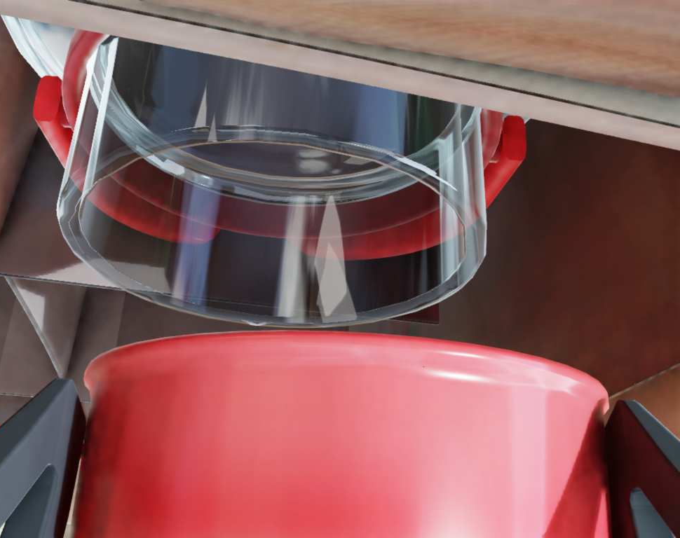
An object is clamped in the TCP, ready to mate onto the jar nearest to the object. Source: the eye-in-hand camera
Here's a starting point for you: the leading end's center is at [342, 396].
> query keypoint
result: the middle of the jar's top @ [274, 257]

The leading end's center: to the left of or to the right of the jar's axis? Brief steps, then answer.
Leading end at [342, 396], jar at [274, 257]
Gap along the axis ≈ 31.7 mm
Pushed straight on, it lands at [346, 267]
Its miss has a component of 72.5 px right
Scale that way ≈ 4.18 px/mm
Offset = 72.5 / 4.18 = 17.3 mm
Final answer: Right
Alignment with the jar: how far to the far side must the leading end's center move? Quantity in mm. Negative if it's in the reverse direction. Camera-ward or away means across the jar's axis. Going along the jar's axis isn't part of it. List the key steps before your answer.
Leading end at [342, 396], jar at [274, 257]
Gap along the axis ≈ 31.7 mm
Pushed straight on, it lands at [346, 267]
Its miss has a component of 5.9 px to the far side
Scale that way ≈ 1.77 px/mm
Offset = 5.9 / 1.77 = 3.3 mm
Final answer: -3.3
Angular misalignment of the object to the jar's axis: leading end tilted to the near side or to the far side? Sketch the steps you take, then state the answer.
Leading end at [342, 396]
20 mm back along its center line: [338, 490]
If it were straight, that would be at [339, 490]
The difference has a component of 0.9 px to the far side
At about 0.66 px/mm, that's 0.9 / 0.66 = 1.4 mm
Its back end leans asin(1.4 / 20) = 4° that way, so its leading end points to the near side
Final answer: Near side
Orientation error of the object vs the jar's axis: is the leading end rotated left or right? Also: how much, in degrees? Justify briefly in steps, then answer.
Leading end at [342, 396]
20 mm back along its center line: [338, 490]
If it were straight, that would be at [339, 490]
The difference has a component of 0.6 px left
At about 4.72 px/mm, that's 0.6 / 4.72 = 0.1 mm
Its back end leans asin(0.1 / 20) = 0° that way
Final answer: 0°
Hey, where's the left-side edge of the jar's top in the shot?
[65, 246]
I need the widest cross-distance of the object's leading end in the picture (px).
522
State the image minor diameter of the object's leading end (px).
99
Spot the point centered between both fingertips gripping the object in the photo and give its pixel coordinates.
[342, 410]
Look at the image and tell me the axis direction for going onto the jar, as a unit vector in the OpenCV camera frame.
[0.04, -0.91, 0.42]
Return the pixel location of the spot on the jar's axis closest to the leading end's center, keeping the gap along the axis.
[264, 388]
